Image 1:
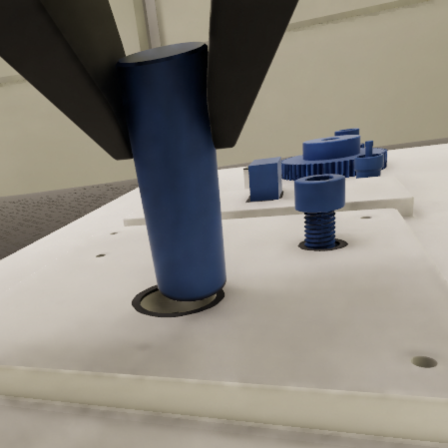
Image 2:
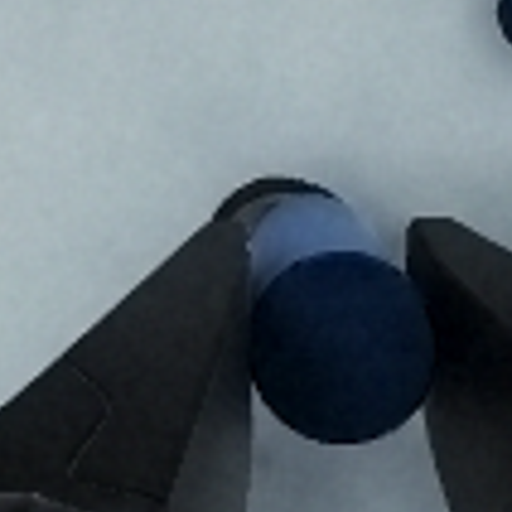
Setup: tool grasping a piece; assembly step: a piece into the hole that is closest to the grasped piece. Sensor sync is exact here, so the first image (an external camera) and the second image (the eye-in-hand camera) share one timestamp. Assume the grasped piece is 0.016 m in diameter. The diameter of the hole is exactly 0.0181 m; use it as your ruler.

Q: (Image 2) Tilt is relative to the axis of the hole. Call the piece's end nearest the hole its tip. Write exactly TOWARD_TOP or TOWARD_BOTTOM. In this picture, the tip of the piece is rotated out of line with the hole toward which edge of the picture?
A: TOWARD_TOP

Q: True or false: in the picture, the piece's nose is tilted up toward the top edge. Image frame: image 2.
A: True

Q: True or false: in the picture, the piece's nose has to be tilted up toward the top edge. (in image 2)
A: False

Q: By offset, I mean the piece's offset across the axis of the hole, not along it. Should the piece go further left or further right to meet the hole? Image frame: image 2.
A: left
